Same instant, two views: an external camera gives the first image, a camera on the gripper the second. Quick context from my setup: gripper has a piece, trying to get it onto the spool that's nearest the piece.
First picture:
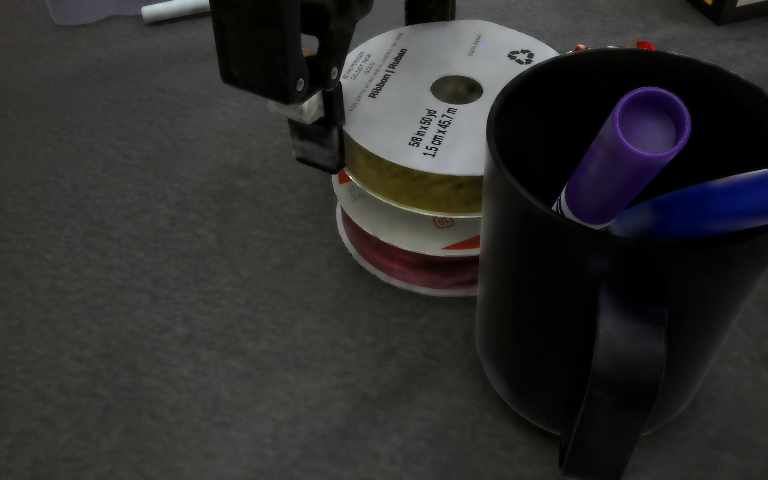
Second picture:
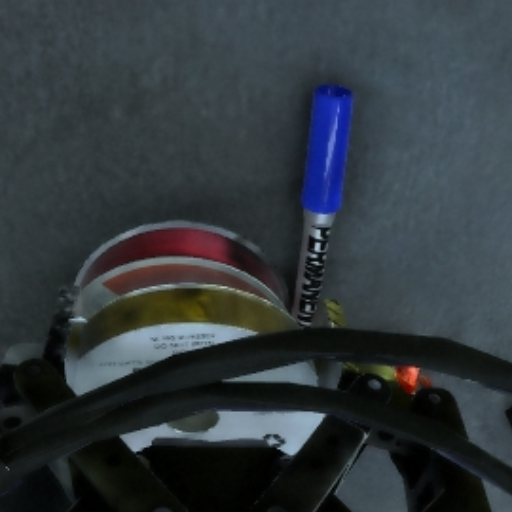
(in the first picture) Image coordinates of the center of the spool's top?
(449, 165)

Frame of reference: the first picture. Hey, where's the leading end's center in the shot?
(452, 132)

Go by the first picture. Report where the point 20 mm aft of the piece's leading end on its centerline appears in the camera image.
(456, 91)

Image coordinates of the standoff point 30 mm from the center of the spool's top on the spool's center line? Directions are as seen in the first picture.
(451, 107)

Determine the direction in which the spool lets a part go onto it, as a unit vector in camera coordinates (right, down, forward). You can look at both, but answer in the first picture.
[0.04, 0.68, 0.73]

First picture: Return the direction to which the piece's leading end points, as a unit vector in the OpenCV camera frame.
[0.00, 0.68, 0.73]

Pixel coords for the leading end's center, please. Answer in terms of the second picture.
(189, 376)

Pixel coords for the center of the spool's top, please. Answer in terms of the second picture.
(177, 355)

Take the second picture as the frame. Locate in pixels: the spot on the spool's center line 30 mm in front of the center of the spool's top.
(173, 411)

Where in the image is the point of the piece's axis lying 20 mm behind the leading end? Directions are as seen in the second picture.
(189, 417)

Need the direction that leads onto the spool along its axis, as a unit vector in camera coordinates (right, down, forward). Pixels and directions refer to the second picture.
[0.03, -0.57, 0.82]

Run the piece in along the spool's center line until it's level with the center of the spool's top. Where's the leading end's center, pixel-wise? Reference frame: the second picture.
(190, 353)

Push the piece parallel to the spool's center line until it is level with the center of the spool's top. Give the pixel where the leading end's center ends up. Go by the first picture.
(451, 157)

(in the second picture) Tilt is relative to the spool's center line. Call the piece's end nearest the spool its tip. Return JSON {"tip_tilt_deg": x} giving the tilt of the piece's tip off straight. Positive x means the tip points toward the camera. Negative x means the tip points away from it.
{"tip_tilt_deg": 2}

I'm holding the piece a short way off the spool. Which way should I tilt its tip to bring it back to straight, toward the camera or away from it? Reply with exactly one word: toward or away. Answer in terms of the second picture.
away

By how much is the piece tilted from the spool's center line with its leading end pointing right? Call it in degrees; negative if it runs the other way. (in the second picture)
-1

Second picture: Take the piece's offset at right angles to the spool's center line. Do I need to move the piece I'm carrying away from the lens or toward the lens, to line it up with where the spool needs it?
I need to move it away from the lens.

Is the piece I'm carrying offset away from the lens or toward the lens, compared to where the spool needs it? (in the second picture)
It's offset toward the lens.

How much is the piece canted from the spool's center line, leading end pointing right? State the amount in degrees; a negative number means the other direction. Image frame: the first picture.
-2

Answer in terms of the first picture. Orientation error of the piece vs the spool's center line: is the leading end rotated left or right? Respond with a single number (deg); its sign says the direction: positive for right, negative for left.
-2
